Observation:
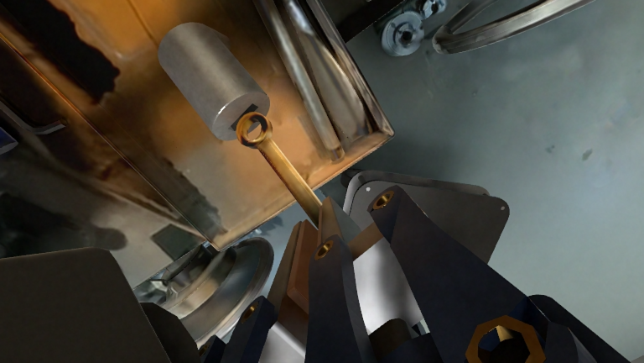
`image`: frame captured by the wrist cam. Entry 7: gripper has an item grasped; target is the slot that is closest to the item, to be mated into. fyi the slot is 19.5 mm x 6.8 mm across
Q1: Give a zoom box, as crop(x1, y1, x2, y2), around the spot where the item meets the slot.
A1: crop(160, 70, 320, 230)
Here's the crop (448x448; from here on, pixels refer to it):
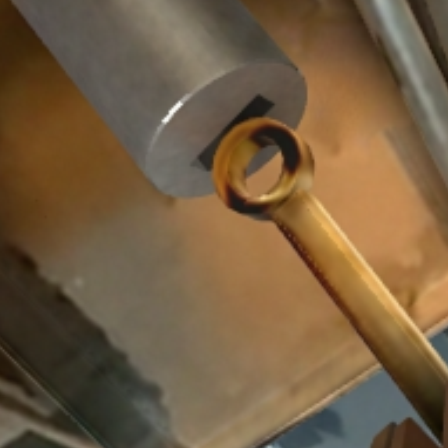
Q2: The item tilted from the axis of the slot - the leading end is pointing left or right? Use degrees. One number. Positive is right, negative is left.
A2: 1
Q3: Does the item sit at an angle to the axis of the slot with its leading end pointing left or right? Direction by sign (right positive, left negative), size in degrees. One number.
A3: 1
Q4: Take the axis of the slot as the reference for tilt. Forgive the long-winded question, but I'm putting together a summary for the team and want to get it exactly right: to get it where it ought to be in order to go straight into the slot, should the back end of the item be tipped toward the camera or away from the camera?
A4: Away
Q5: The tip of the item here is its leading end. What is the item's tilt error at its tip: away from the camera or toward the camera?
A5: The tip is off by 5° away from the camera.
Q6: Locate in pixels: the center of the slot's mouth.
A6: [232, 134]
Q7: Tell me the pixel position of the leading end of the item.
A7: [237, 137]
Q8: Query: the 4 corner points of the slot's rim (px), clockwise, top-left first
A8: [257, 93], [275, 104], [208, 172], [188, 165]
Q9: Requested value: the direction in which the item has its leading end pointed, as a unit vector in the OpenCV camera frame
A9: [-0.60, -0.74, 0.29]
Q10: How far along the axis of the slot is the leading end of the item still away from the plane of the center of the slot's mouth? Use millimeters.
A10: 1 mm
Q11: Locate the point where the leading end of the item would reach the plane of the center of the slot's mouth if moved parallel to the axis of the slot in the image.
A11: [234, 133]
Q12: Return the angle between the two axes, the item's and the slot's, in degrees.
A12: 5
